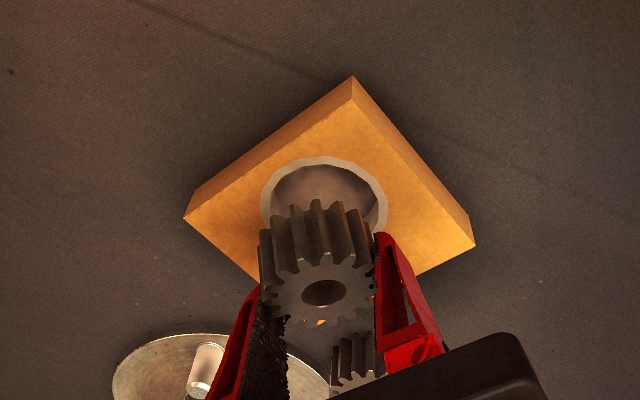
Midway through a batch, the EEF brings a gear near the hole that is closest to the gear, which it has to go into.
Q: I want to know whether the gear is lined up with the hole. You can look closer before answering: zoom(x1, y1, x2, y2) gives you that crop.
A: zoom(200, 100, 410, 310)
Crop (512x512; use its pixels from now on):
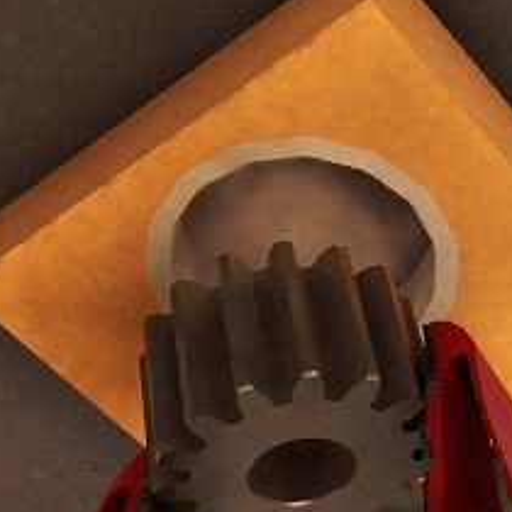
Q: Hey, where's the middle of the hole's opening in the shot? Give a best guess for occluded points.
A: (301, 270)
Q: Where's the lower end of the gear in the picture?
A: (277, 339)
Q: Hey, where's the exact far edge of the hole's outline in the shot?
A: (289, 371)
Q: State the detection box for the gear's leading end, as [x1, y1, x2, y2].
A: [139, 239, 411, 426]
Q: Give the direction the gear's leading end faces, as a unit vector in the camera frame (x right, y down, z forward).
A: [-0.15, -0.69, 0.71]
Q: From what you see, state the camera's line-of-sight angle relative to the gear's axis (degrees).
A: 49
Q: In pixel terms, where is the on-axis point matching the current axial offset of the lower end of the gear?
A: (293, 337)
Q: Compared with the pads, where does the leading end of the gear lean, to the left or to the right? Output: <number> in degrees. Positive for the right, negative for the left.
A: 0
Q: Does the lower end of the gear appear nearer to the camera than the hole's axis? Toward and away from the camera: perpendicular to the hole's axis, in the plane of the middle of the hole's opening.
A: No
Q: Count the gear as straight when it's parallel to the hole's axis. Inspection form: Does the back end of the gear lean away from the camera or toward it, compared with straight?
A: The back end leans 7° away from the camera.
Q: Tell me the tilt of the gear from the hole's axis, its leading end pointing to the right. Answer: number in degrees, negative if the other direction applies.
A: -13
